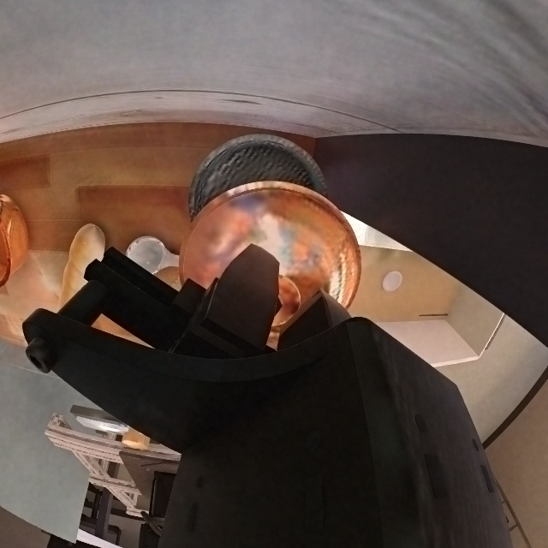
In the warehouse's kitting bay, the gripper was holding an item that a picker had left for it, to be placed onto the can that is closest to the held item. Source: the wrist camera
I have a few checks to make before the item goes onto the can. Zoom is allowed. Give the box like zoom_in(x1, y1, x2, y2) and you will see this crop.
zoom_in(90, 100, 410, 420)
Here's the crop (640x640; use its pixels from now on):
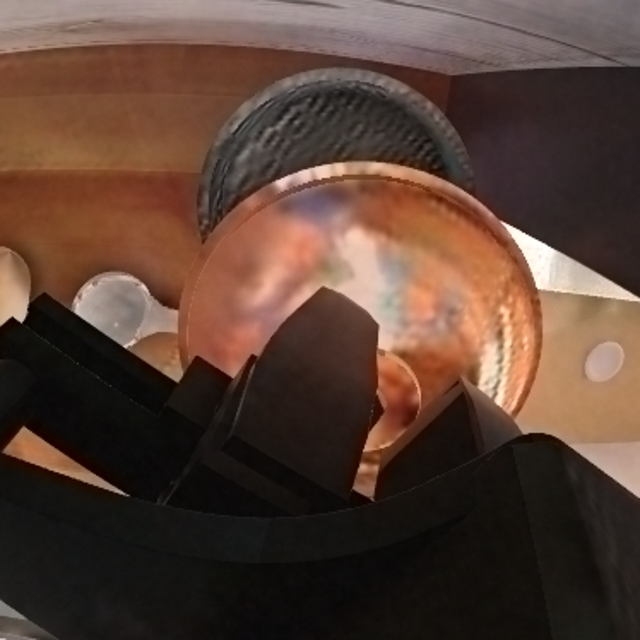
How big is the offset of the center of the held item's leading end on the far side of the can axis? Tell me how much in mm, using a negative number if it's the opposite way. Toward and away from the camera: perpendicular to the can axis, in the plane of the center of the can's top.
28.5
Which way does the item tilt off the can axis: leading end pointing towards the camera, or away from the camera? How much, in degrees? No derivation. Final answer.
away, 4°
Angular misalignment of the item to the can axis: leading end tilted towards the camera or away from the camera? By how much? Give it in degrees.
away, 4°
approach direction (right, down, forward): [-0.11, -0.45, 0.89]
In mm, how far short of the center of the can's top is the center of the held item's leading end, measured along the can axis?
Can't tell exactly when looking along the axis: roughly 13 to 27 mm. A look from the side would settle it.
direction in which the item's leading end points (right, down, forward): [-0.03, -0.40, 0.91]
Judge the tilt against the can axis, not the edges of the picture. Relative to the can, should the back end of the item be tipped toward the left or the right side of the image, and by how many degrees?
Toward the right side, 4 degrees
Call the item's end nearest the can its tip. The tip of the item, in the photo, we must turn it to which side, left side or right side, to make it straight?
left
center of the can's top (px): (338, 210)
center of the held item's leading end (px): (360, 351)
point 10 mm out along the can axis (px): (341, 220)
